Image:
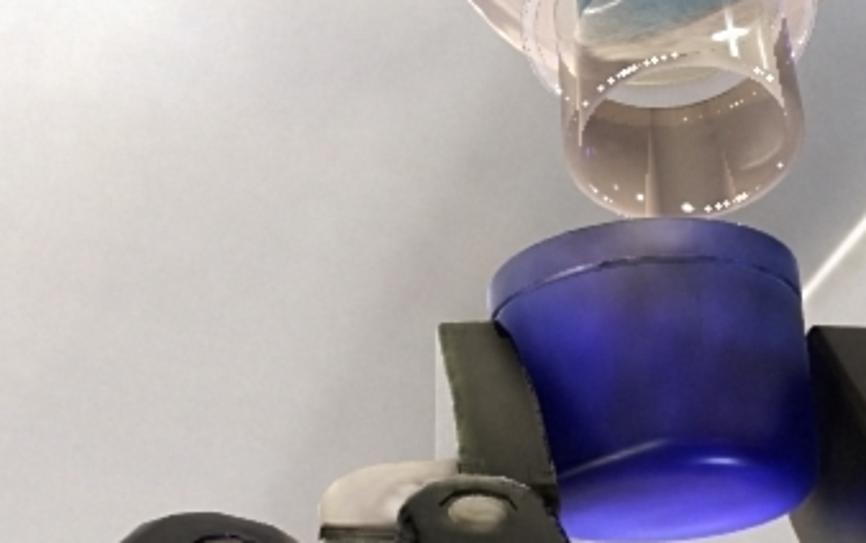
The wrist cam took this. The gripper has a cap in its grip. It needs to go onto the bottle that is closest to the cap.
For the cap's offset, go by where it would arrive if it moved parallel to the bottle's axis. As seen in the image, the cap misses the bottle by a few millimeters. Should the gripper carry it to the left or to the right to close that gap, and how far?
To the right, 5.9 mm
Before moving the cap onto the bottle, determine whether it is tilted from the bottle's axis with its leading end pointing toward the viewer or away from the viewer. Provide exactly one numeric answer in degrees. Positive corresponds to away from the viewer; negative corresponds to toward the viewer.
-17
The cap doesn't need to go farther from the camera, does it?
No, it doesn't.
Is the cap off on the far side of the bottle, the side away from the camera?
Yes
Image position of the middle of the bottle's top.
(683, 142)
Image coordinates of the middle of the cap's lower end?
(640, 282)
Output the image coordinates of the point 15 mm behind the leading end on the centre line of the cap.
(653, 425)
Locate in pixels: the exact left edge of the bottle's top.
(564, 157)
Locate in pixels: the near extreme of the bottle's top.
(675, 53)
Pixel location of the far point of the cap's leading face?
(649, 338)
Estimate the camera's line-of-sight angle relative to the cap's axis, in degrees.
67
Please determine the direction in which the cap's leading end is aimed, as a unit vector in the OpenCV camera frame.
[-0.02, -0.92, 0.39]
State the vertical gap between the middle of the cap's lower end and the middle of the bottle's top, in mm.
18.1
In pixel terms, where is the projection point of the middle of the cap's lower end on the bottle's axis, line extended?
(700, 272)
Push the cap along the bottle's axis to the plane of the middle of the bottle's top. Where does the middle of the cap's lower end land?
(628, 153)
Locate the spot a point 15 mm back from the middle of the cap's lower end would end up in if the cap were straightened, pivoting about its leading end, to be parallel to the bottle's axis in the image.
(652, 404)
